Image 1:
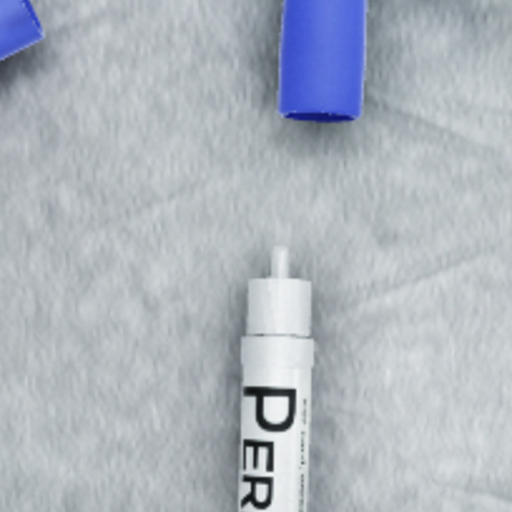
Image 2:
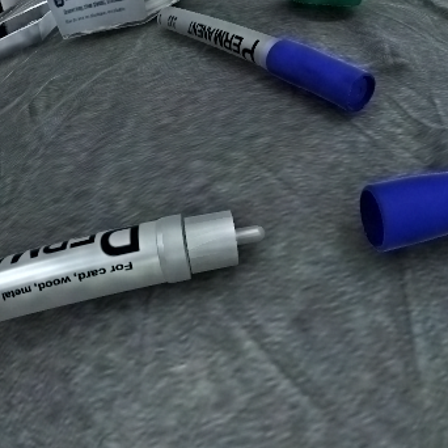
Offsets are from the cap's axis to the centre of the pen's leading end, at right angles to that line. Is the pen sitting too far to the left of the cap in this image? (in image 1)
Yes
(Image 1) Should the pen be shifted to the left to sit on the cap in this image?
No
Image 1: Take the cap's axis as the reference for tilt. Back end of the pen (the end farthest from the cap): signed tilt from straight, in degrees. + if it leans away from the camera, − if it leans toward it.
-8.6°
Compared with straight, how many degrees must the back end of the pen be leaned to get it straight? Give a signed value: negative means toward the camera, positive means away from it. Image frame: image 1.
+8.6°
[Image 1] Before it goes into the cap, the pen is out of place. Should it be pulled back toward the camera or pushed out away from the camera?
Pulled back
